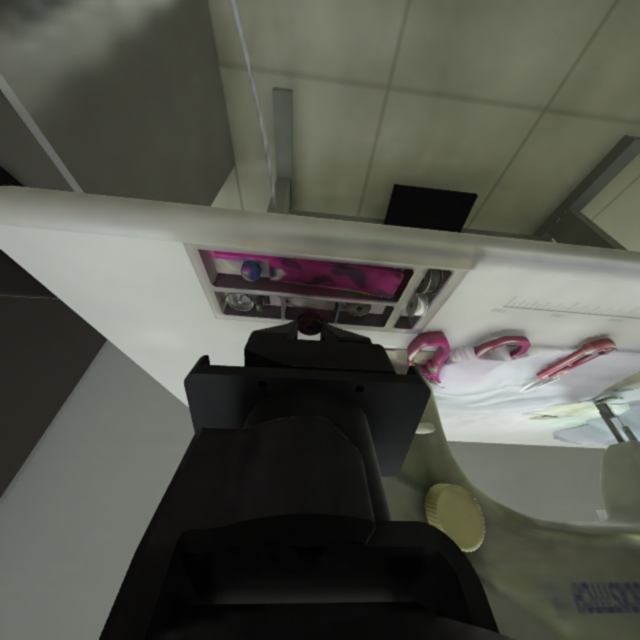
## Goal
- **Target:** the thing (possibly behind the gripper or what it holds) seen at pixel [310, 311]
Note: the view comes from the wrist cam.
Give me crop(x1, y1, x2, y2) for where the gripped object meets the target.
crop(230, 260, 350, 380)
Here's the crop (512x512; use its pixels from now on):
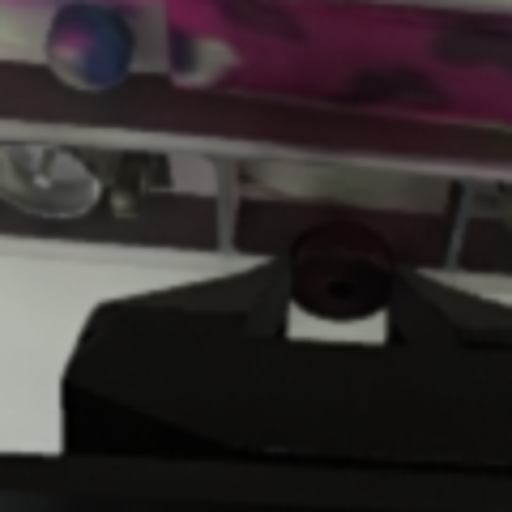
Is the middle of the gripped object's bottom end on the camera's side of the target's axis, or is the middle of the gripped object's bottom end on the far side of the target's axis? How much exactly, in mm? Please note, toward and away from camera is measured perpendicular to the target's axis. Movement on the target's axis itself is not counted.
Far side, 7.7 mm
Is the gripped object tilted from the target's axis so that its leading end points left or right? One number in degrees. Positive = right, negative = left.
0
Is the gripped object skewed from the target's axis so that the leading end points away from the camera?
Yes
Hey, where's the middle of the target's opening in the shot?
(342, 217)
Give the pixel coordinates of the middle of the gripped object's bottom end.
(342, 256)
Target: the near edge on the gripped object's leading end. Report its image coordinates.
(344, 219)
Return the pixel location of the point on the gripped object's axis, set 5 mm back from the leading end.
(341, 275)
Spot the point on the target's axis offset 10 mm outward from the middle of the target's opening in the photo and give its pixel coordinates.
(339, 259)
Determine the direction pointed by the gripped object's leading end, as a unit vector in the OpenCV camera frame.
[0.01, -0.73, 0.68]
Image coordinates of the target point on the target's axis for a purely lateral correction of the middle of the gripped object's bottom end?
(341, 232)
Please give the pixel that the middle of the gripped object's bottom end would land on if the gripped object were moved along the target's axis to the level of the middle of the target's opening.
(343, 242)
